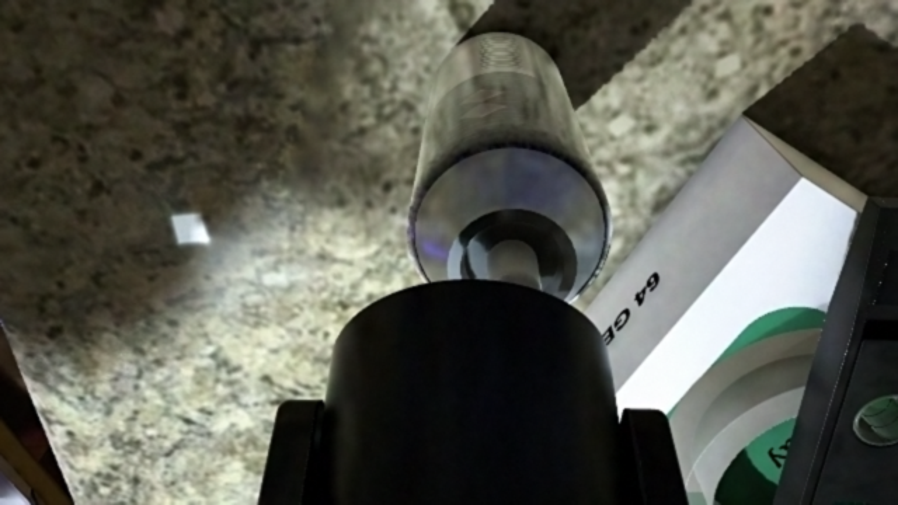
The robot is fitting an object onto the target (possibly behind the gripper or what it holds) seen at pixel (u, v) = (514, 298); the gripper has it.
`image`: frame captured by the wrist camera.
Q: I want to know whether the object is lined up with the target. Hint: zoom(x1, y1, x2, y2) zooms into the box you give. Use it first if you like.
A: zoom(240, 25, 720, 505)
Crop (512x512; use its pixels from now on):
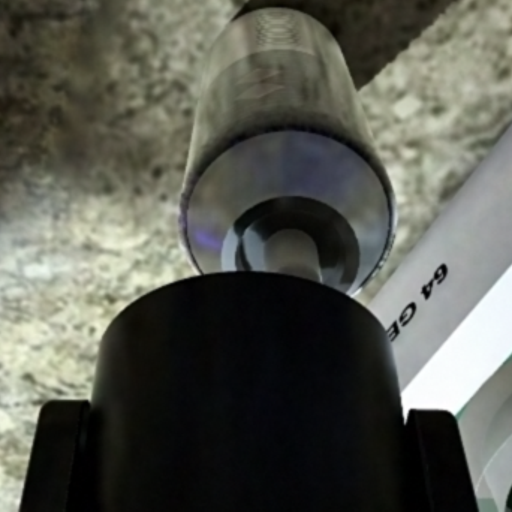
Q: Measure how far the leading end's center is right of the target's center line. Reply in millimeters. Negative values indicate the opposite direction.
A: -9
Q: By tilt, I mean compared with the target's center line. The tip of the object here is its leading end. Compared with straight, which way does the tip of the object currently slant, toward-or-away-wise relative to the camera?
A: Toward the camera
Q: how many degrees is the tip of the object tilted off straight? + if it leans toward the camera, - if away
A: +19°
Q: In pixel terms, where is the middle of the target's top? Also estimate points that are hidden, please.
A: [293, 291]
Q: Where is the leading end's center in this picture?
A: [245, 369]
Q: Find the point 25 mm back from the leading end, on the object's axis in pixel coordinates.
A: [245, 502]
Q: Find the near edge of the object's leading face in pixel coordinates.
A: [237, 269]
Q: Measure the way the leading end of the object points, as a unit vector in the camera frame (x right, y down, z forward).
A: [0.02, -0.71, 0.70]
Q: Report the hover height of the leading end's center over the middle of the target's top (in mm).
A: 28 mm
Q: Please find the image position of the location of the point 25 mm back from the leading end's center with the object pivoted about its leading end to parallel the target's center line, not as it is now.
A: [244, 466]
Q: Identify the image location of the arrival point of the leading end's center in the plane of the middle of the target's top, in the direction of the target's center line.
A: [246, 291]
